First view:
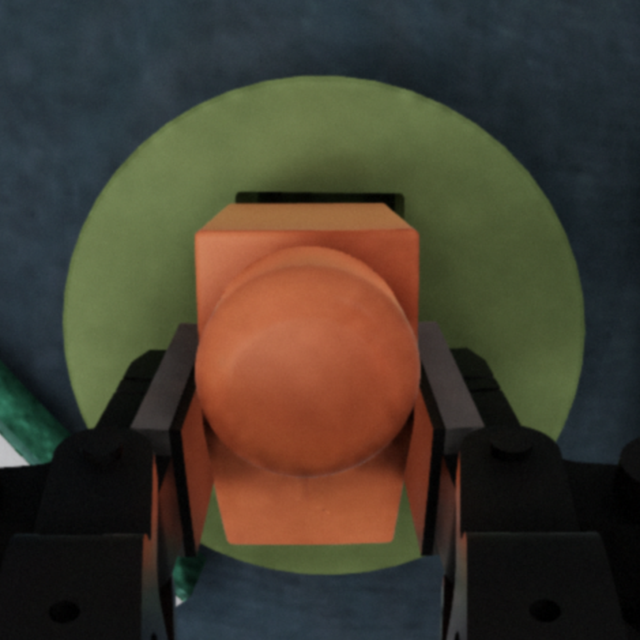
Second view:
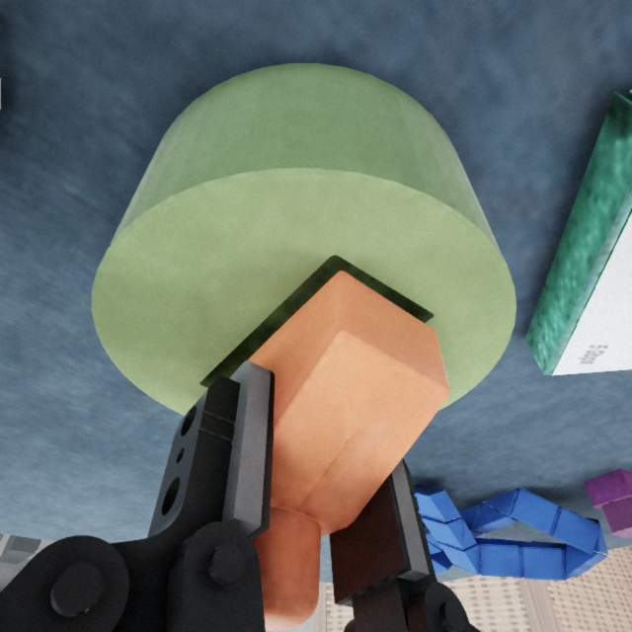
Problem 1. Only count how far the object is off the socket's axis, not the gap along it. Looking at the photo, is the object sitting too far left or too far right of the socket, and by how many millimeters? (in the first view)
Too far left, 1.5 mm
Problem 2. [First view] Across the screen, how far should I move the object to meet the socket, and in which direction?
1.5 mm to the right
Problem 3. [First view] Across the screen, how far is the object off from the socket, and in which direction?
1.5 mm to the left
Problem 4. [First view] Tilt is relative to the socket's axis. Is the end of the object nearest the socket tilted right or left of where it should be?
left
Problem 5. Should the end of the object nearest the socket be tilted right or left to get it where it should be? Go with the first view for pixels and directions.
right
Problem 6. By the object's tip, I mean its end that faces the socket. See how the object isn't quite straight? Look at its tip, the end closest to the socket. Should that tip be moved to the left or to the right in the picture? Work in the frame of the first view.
Right
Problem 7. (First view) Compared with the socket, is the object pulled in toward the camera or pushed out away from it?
Pushed out
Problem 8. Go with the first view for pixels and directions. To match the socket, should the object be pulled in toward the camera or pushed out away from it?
Pulled in
